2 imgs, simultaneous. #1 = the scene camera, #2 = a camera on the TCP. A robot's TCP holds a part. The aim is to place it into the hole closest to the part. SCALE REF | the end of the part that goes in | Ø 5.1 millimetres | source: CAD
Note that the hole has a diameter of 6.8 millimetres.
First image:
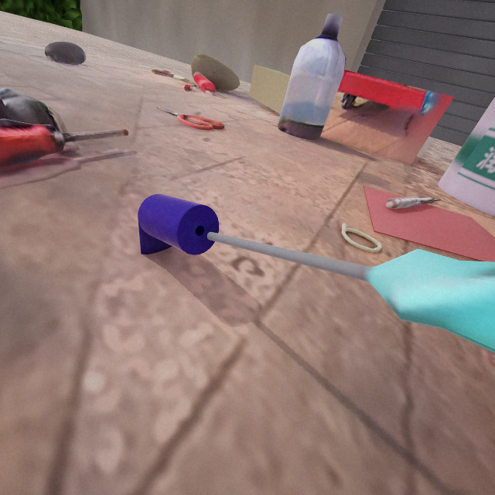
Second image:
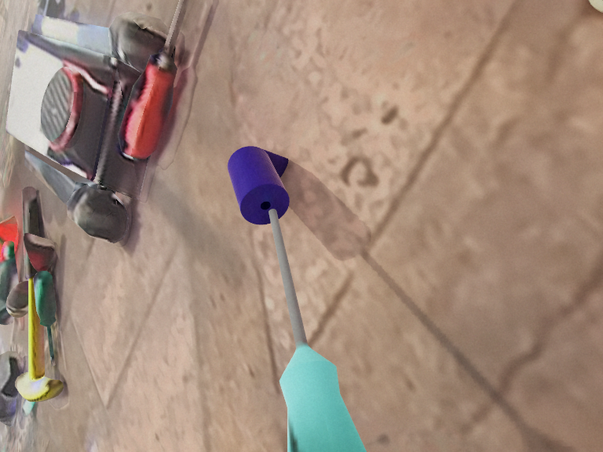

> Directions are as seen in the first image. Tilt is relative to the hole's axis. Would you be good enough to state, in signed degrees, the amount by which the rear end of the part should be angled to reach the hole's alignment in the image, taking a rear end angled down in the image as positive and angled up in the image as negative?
+4°
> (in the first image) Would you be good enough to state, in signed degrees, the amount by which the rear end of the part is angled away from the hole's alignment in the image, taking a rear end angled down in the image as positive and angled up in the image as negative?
-4°
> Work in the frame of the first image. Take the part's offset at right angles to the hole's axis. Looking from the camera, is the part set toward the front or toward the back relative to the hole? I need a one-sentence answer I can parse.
It is set toward the back.
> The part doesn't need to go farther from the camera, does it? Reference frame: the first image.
No, it doesn't.
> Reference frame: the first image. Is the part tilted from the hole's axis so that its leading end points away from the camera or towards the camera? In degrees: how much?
6° away
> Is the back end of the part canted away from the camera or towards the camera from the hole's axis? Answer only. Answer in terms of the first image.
towards
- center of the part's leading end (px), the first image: [210, 235]
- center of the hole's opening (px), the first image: [199, 230]
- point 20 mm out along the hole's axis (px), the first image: [220, 238]
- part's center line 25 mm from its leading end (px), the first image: [236, 242]
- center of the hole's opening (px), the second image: [265, 205]
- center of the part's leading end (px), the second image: [272, 212]
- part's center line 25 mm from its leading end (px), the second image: [278, 237]
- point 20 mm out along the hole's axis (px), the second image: [273, 224]
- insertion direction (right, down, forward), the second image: [-0.32, -0.63, 0.70]
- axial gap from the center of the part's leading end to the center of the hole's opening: 8.1 mm
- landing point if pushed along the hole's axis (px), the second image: [269, 204]
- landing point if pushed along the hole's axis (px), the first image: [202, 232]
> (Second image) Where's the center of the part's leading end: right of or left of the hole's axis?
right
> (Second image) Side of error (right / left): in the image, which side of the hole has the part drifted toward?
Right
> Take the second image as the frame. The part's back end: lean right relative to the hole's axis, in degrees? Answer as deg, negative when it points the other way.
-7
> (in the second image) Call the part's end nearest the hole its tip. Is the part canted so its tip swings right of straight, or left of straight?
Right
